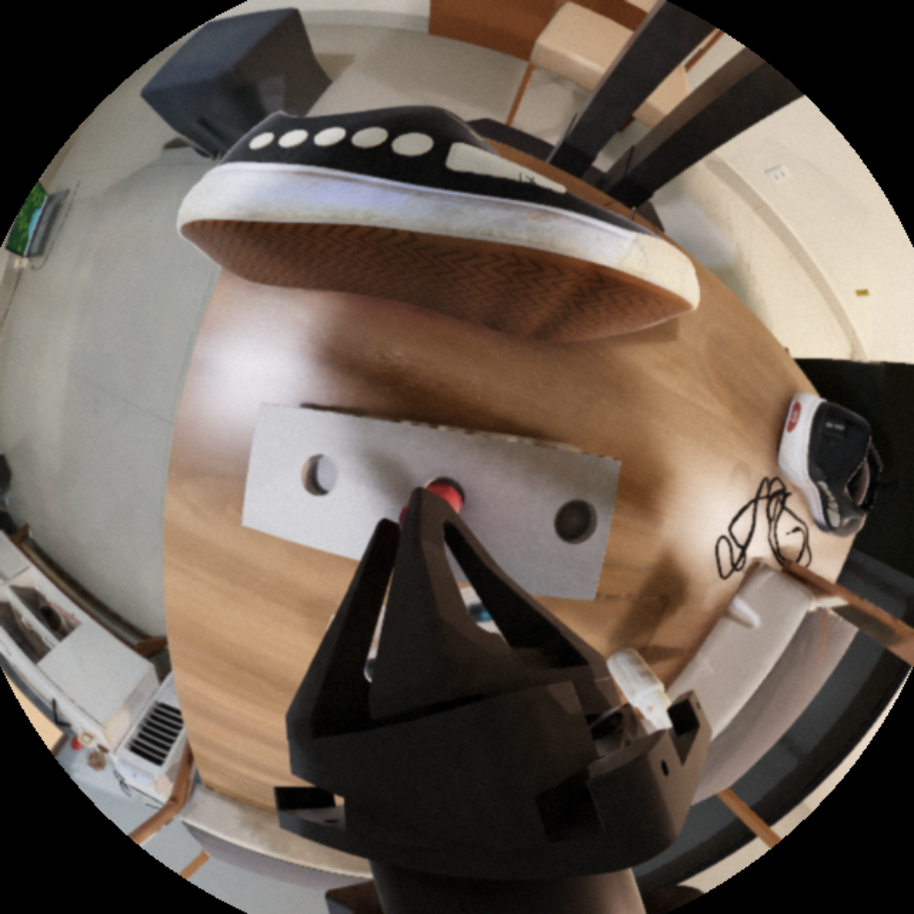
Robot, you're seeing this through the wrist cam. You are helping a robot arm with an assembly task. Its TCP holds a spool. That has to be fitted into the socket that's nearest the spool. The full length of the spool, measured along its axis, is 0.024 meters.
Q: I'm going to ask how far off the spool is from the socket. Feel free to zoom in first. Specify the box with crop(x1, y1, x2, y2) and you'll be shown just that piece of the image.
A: crop(370, 440, 520, 590)
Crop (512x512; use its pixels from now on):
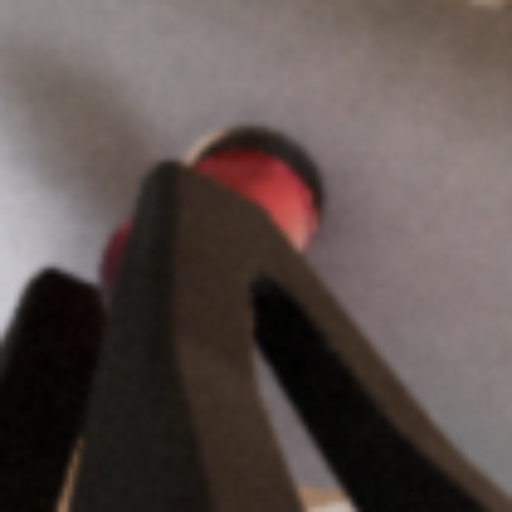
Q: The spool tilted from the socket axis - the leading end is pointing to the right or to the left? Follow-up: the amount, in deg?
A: Unclear from this view: probably between 4° right and 61° right. A closer look or another angle would help.
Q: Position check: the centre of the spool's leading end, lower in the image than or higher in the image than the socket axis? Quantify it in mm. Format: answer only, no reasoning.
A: 1.4 mm lower
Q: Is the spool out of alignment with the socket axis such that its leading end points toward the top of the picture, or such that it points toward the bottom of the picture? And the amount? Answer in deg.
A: Unclear from this view: somewhere between 45° up and 12° down. I'd look again from closer, or from another side.
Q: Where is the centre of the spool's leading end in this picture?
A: [245, 217]
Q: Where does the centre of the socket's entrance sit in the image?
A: [245, 203]
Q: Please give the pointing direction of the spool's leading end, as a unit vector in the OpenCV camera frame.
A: [0.27, -0.20, 0.94]
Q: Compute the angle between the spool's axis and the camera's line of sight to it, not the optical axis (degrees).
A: 27
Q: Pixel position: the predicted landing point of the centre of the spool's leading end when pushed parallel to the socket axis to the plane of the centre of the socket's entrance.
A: [251, 214]
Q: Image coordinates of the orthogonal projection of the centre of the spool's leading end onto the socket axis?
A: [239, 206]
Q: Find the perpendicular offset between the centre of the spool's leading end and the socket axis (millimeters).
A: 1.6
